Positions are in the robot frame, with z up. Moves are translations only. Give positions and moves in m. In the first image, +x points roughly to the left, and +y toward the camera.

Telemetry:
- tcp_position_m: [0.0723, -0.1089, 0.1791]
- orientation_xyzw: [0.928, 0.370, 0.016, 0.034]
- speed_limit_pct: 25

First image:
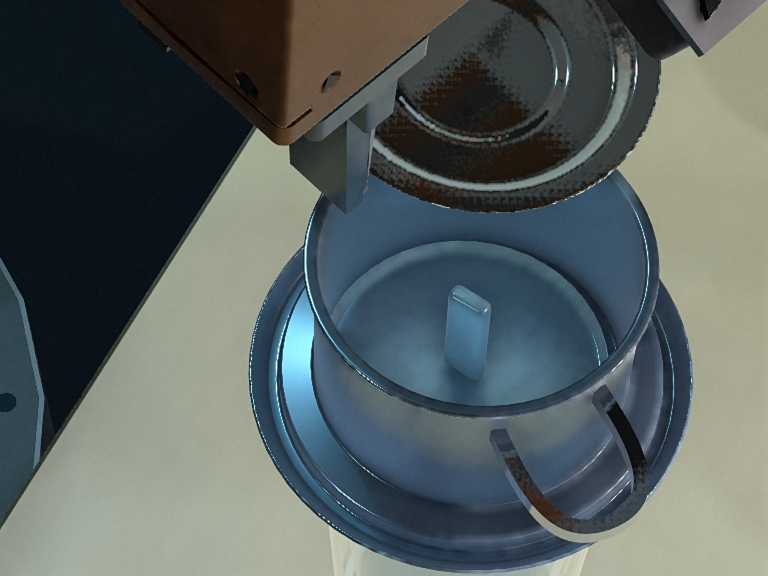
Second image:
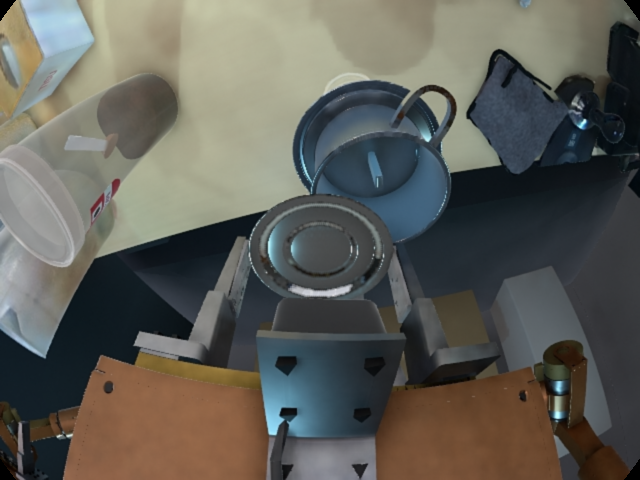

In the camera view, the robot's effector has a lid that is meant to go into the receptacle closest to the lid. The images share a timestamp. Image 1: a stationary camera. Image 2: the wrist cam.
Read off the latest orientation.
[0.928, 0.370, 0.016, 0.034]
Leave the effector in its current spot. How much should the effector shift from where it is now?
[0.0000, 0.0000, 0.0000]
